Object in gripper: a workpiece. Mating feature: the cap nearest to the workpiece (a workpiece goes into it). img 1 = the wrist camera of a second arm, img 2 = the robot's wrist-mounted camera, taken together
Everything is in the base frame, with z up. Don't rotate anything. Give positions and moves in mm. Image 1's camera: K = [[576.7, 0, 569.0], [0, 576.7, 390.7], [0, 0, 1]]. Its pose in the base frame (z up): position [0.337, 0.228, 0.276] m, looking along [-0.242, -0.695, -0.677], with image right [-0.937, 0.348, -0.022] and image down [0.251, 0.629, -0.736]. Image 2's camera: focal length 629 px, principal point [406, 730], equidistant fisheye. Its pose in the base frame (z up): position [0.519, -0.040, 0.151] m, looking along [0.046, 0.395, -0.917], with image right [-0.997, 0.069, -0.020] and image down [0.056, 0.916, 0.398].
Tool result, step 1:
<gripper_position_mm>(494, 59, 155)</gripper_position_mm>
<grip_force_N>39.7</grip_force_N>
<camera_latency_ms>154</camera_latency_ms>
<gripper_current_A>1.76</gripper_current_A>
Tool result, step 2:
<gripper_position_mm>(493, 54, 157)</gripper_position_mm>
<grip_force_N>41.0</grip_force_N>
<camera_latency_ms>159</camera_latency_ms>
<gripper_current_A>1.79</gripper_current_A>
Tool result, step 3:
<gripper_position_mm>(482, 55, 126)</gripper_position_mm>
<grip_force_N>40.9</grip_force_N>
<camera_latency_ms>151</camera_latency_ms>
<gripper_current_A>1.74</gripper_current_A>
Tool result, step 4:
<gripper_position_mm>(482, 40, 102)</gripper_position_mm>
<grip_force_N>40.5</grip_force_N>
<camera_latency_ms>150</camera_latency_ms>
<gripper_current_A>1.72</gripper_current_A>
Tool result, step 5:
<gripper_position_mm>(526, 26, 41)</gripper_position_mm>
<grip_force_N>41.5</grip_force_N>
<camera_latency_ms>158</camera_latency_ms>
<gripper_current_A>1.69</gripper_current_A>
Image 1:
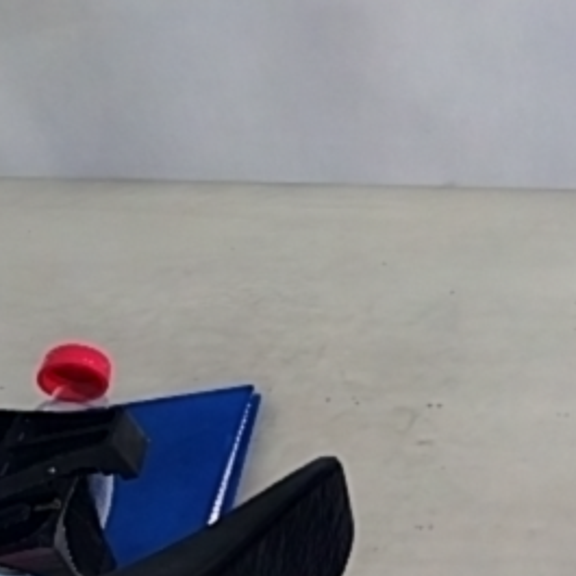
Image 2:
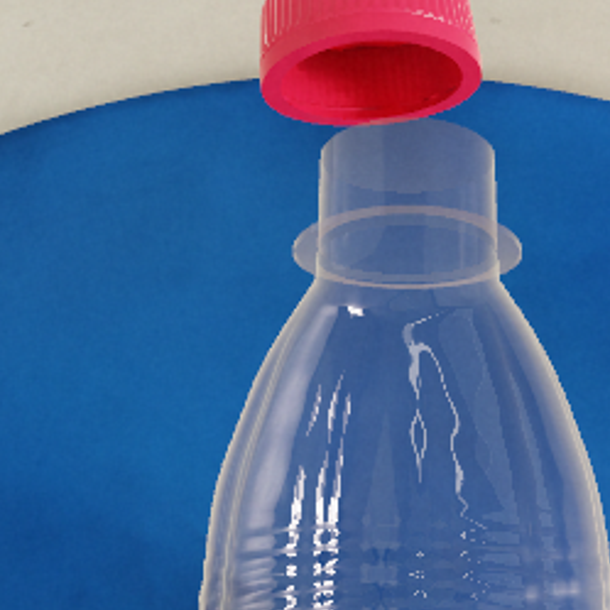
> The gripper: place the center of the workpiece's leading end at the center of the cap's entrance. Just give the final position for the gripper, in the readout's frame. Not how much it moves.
(530, 13, 46)
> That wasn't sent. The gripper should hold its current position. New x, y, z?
(526, 26, 41)
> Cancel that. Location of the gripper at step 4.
(482, 40, 102)
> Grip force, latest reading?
41.5 N
